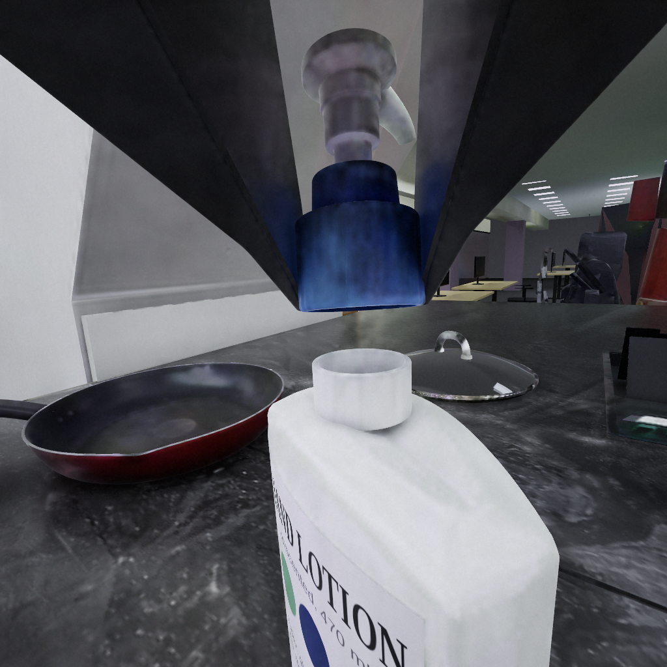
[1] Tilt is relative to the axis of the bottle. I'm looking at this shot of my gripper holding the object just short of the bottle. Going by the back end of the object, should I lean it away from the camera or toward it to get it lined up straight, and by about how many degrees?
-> Toward the camera, 10°

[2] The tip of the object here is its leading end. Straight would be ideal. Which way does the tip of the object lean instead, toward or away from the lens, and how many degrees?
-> Toward the lens, 10°

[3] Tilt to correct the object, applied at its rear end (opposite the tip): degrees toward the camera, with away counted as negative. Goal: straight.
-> 10°

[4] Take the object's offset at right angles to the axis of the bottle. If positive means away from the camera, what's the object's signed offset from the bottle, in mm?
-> -5 mm

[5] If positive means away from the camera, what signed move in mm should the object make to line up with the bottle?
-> +5 mm

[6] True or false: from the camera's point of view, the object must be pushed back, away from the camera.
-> True
